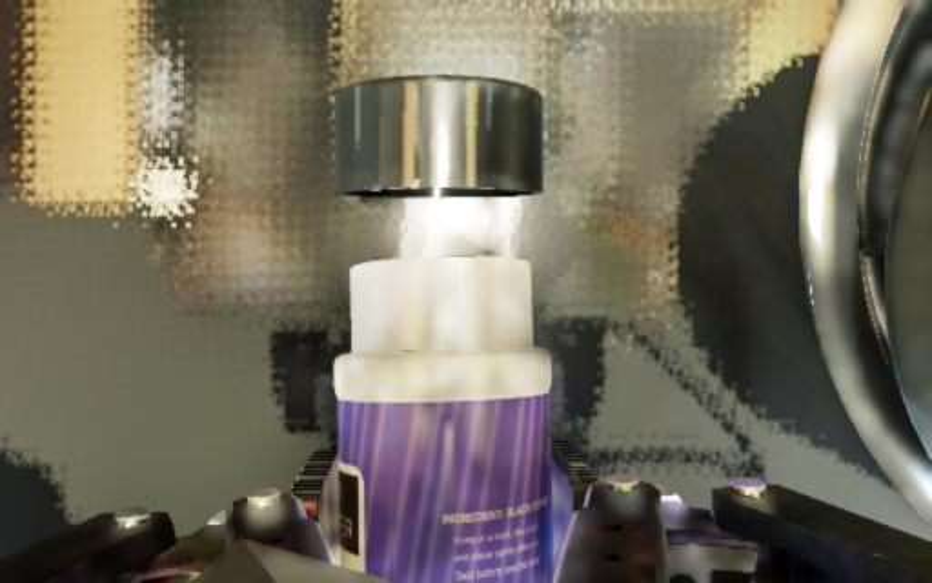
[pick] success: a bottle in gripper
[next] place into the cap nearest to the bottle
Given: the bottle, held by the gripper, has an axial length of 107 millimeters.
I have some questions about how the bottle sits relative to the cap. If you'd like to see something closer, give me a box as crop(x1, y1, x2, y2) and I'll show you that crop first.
crop(210, 63, 730, 583)
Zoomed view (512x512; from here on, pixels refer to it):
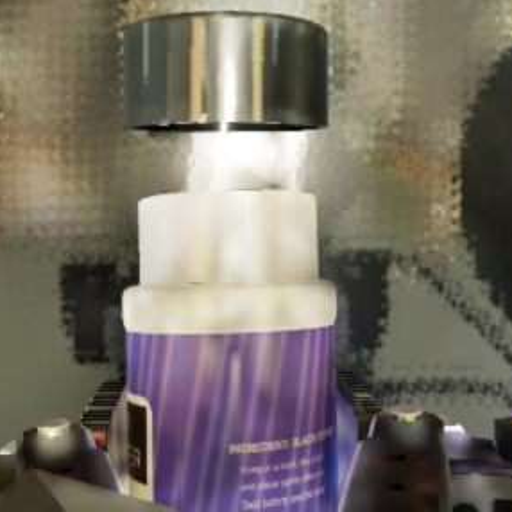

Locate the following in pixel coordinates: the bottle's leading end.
(227,200)

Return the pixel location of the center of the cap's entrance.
(226,128)

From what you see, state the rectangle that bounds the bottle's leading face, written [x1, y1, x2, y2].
[138, 188, 315, 209]

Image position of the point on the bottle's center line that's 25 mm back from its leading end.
(230,316)

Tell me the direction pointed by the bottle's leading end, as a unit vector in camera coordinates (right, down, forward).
[-0.03, -1.00, 0.08]

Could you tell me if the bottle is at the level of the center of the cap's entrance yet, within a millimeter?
no

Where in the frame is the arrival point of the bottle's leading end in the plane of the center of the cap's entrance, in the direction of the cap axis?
(227,127)

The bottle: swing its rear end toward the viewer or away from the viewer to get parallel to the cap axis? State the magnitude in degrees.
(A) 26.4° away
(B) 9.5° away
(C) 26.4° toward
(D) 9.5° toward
B

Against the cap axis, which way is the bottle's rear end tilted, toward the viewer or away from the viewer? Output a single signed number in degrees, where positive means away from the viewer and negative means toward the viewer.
-9.5

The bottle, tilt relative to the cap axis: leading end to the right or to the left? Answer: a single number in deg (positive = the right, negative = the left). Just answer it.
-1.2

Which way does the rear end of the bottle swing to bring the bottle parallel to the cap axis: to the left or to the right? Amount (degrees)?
left, 1.2°
